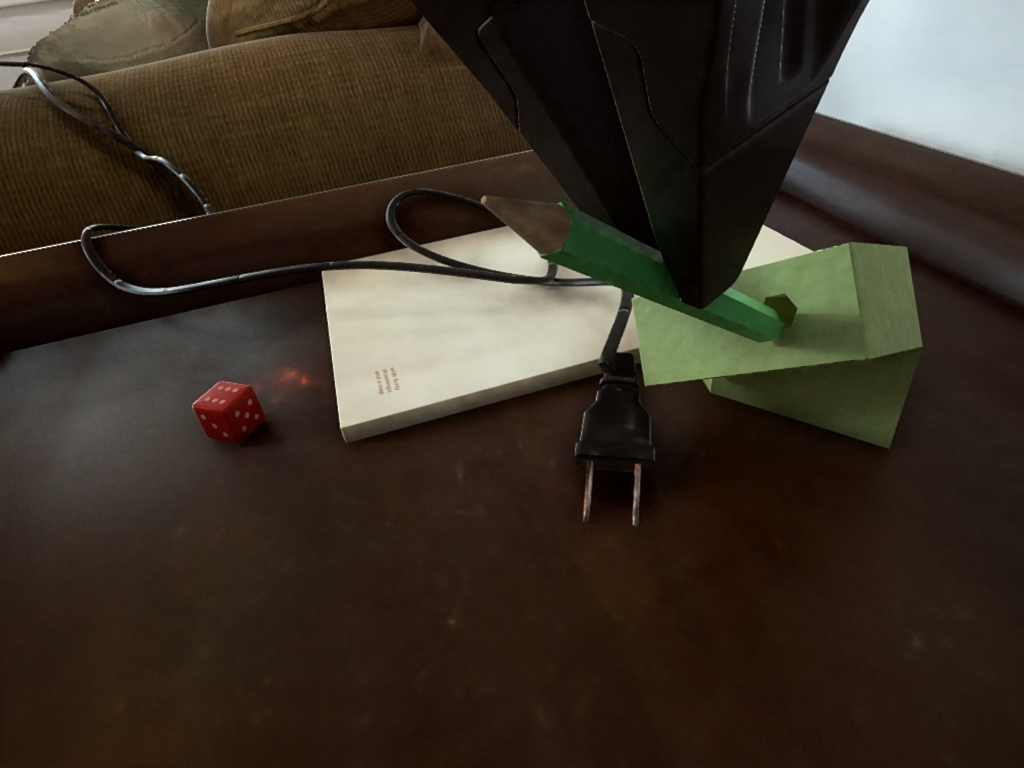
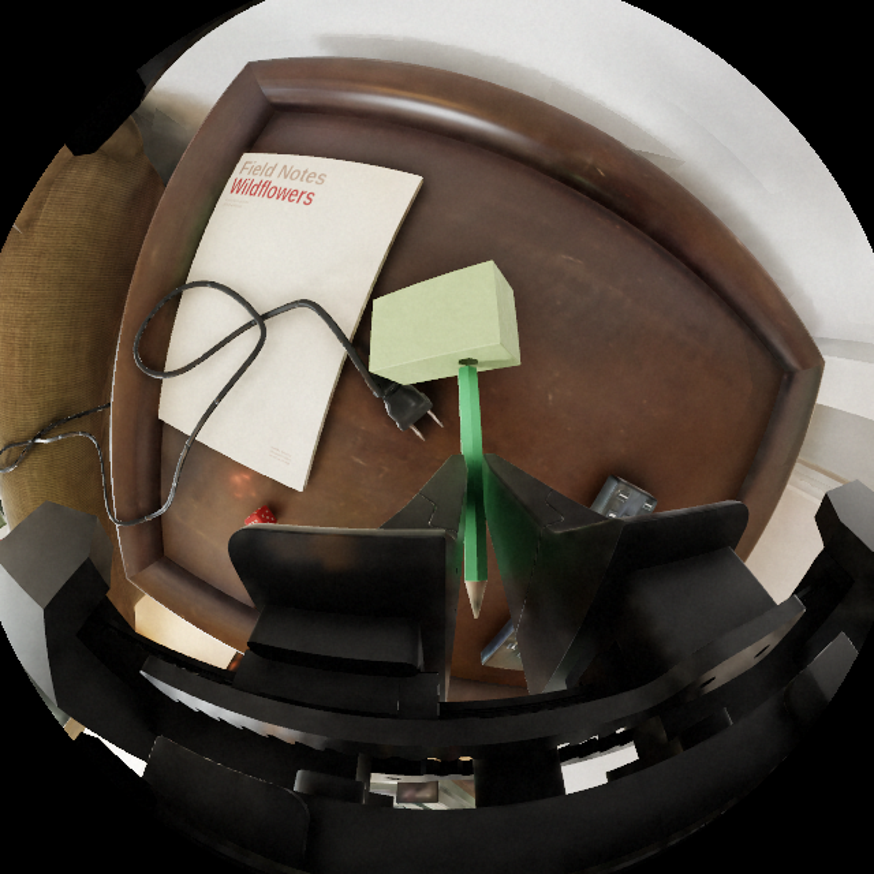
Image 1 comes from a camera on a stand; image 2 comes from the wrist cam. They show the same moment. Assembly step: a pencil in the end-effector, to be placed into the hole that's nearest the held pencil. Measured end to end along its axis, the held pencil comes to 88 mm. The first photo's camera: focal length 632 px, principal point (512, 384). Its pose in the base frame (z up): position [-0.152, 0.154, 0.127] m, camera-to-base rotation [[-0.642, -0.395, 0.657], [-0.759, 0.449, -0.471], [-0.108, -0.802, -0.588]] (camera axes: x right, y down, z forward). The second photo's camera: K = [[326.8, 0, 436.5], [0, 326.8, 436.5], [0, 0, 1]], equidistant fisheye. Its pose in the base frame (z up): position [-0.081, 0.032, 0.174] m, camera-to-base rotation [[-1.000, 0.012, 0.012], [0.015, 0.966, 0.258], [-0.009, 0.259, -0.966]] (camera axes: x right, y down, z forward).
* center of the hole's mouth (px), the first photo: (778, 312)
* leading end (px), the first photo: (766, 326)
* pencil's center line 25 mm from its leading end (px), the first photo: (717, 304)
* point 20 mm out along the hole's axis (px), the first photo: (731, 316)
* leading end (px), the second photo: (467, 370)
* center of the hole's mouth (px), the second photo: (468, 361)
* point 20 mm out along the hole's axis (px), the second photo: (470, 414)
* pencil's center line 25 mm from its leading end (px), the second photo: (470, 431)
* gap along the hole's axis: 2.4 mm
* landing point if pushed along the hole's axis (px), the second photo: (467, 364)
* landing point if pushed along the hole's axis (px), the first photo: (772, 325)

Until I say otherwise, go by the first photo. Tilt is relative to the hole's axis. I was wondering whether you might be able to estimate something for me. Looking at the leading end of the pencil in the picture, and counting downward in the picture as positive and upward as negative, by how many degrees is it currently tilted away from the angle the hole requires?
+12°

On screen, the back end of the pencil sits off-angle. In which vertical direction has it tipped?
Up

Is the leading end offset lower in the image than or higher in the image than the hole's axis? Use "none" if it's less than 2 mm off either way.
lower

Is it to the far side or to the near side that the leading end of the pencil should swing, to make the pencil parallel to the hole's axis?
near side

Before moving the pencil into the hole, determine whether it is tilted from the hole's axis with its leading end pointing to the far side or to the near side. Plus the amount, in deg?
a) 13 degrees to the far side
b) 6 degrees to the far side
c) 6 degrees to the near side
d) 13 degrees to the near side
b

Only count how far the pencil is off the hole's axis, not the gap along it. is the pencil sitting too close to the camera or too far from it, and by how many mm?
too far from the camera, 1.6 mm

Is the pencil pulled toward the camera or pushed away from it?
pushed

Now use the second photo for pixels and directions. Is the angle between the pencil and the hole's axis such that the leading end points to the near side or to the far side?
far side

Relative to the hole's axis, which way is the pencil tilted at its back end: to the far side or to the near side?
near side

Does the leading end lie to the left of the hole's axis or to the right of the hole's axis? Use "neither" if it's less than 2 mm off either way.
neither

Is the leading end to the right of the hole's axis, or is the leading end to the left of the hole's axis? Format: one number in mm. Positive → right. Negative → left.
-0.6
